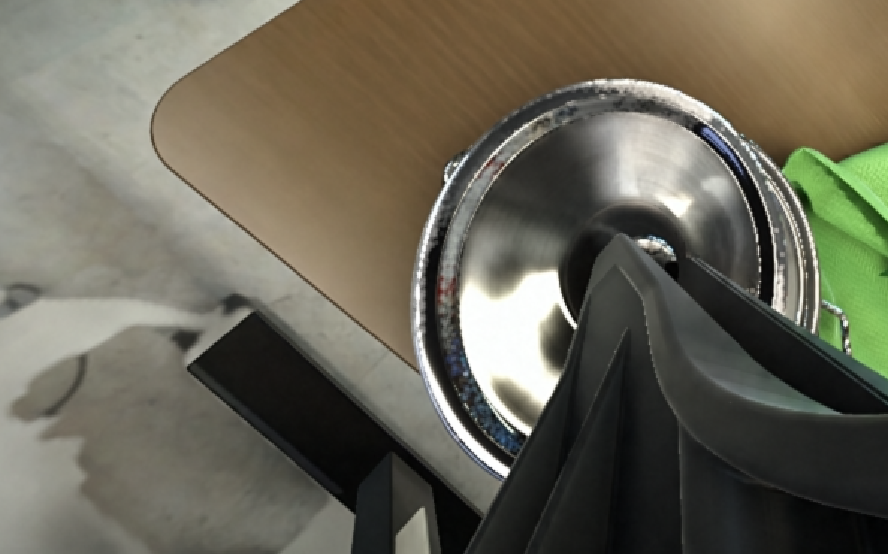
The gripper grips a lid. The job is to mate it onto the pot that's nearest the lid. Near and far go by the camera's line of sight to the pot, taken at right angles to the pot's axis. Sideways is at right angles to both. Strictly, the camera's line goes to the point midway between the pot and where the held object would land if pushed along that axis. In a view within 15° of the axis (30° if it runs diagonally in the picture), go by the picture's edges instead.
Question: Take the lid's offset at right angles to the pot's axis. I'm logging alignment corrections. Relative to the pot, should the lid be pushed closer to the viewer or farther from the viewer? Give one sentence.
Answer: It should be pushed farther from the viewer.
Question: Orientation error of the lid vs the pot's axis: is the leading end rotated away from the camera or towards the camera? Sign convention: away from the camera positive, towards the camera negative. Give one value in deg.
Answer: 0
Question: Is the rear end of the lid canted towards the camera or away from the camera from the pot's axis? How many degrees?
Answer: 0°
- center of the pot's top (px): (686, 288)
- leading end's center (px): (626, 269)
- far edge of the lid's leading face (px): (780, 311)
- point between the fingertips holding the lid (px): (645, 256)
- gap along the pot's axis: 10 mm
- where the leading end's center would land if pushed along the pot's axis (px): (612, 265)
